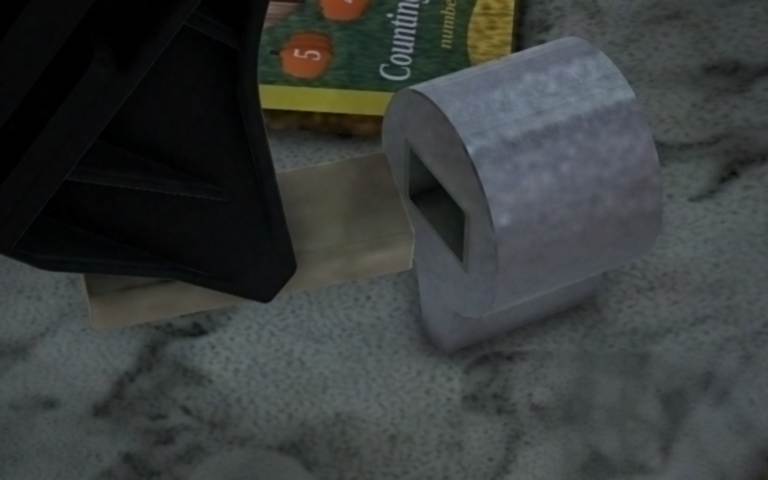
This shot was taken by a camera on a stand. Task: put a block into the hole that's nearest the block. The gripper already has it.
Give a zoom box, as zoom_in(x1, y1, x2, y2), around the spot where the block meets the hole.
zoom_in(220, 90, 490, 360)
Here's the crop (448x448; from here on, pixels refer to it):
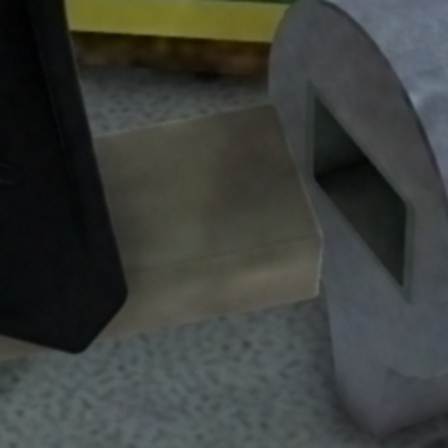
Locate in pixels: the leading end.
(297, 198)
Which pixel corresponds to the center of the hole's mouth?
(358, 190)
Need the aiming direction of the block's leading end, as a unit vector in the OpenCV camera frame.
[0.96, -0.19, 0.20]
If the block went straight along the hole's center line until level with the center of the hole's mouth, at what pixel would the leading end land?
(357, 178)
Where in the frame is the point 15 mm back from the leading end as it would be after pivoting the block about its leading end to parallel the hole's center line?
(202, 231)
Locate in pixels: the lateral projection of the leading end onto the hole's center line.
(298, 211)
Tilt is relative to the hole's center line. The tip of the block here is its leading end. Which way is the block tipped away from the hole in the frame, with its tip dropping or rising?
dropping
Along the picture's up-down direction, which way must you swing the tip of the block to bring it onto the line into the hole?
Upward
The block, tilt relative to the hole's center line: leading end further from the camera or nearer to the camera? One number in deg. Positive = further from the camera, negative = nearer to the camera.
-9
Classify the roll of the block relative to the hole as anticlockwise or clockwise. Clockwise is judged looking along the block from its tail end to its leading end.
clockwise
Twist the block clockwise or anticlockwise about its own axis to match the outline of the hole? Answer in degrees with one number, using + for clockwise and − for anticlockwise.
-11
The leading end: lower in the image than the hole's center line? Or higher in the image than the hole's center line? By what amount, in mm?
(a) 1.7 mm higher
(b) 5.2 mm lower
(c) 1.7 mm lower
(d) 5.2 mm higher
a
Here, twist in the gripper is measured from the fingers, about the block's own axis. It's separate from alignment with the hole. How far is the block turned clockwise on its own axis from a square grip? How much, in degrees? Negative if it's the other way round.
12
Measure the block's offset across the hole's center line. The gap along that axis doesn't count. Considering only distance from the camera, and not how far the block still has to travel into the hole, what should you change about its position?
Move it farther from the camera
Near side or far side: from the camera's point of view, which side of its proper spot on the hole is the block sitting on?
Near side
